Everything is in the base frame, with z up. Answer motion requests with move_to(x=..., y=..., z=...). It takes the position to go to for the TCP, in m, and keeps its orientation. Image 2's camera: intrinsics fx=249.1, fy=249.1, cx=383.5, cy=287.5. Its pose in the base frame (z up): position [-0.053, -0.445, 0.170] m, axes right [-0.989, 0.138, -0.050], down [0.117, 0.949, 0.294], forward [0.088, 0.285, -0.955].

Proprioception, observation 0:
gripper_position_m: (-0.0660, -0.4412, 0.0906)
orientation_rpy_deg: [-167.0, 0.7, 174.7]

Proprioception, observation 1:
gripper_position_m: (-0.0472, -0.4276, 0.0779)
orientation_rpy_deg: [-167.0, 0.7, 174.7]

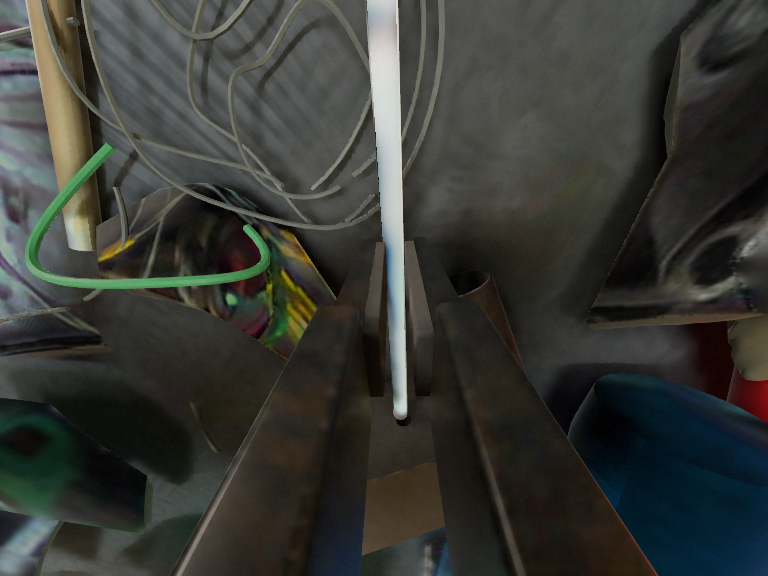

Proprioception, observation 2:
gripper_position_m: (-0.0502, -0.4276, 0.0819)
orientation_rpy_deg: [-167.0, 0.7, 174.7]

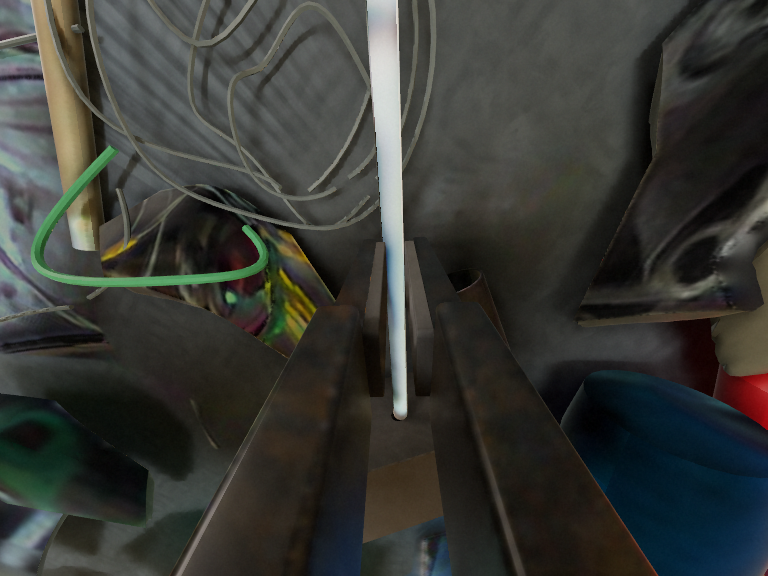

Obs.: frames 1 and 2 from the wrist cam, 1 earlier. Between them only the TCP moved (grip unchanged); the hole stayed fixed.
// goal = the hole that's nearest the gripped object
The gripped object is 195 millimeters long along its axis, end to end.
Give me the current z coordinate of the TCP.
0.0819

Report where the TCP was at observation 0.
(-0.0660, -0.4412, 0.0906)
